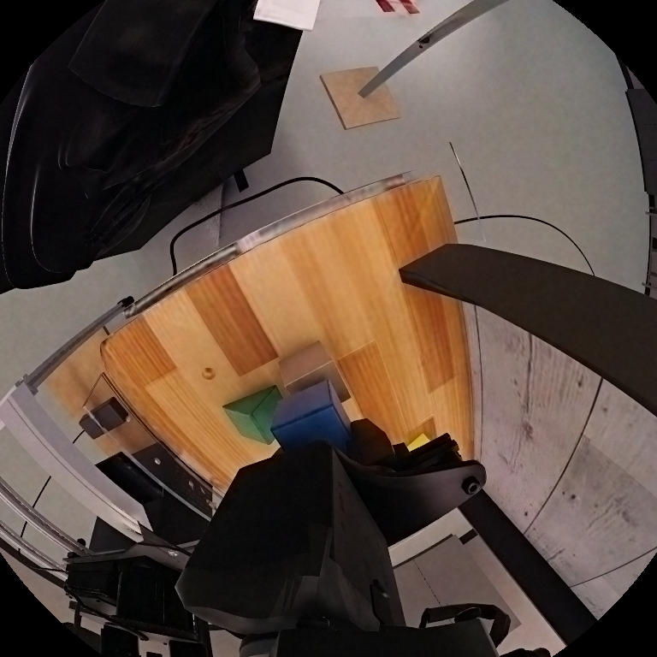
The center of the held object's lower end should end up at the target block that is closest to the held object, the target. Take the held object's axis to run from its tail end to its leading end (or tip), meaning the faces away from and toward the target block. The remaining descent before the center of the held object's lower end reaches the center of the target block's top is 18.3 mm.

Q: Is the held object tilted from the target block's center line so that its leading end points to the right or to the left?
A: Right
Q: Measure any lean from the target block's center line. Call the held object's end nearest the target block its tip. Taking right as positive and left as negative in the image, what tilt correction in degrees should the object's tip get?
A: -9°
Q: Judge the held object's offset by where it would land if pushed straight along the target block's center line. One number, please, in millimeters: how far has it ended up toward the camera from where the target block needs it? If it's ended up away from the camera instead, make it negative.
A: -15.1 mm
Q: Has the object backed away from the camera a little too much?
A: Yes
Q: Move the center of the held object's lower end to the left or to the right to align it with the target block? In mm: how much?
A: Right, 5.6 mm
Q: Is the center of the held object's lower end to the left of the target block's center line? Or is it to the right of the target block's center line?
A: Left
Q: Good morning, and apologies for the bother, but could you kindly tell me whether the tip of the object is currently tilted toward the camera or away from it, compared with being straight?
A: Away
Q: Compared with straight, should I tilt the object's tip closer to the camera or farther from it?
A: Closer to the camera.
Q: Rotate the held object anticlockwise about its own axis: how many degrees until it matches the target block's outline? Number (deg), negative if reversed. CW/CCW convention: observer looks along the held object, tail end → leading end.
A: 1
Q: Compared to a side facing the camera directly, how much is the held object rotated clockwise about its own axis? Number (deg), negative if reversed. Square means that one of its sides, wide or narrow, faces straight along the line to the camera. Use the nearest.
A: -20
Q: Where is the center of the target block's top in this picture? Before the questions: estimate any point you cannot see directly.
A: (320, 392)
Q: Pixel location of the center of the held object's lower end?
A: (328, 435)
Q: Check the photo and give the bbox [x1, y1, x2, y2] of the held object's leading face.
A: [277, 377, 373, 481]
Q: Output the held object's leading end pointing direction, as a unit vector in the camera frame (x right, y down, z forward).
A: [-0.05, -0.17, 0.98]
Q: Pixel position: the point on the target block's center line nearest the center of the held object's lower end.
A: (329, 412)
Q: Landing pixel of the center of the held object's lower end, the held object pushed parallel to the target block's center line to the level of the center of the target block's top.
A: (319, 415)
